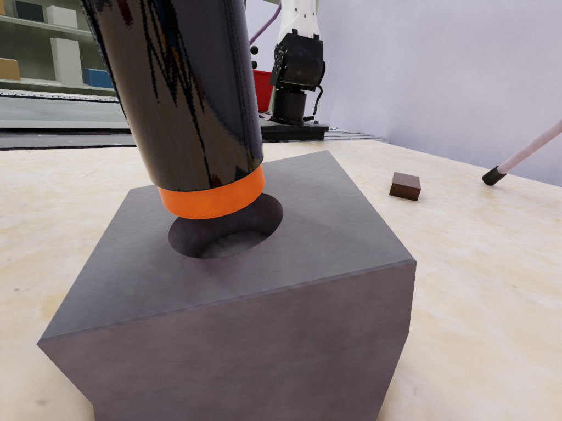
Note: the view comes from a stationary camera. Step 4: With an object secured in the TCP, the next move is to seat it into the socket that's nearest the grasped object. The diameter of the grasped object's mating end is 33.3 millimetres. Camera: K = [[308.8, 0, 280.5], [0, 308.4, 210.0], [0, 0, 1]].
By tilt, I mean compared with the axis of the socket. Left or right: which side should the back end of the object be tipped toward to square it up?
Left
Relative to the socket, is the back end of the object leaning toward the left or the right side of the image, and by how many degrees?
Toward the right side, 2.0 degrees
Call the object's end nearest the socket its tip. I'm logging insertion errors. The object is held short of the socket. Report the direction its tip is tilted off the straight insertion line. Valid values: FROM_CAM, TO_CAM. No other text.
FROM_CAM
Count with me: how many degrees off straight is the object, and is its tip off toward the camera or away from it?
2.9 degrees, away from the camera.
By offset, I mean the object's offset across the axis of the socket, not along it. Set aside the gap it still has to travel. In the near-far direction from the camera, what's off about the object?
It's too far from the camera.
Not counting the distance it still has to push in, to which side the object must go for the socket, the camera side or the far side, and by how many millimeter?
To the camera side, 1.6 mm.
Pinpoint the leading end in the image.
x=215, y=191
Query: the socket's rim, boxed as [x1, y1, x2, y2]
[168, 191, 283, 258]
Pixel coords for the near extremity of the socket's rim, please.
x=236, y=253
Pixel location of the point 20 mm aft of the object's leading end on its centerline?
x=199, y=128
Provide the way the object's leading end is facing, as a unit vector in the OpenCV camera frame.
[0.10, 0.82, 0.56]
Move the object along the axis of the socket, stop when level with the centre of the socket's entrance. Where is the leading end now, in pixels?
x=223, y=217
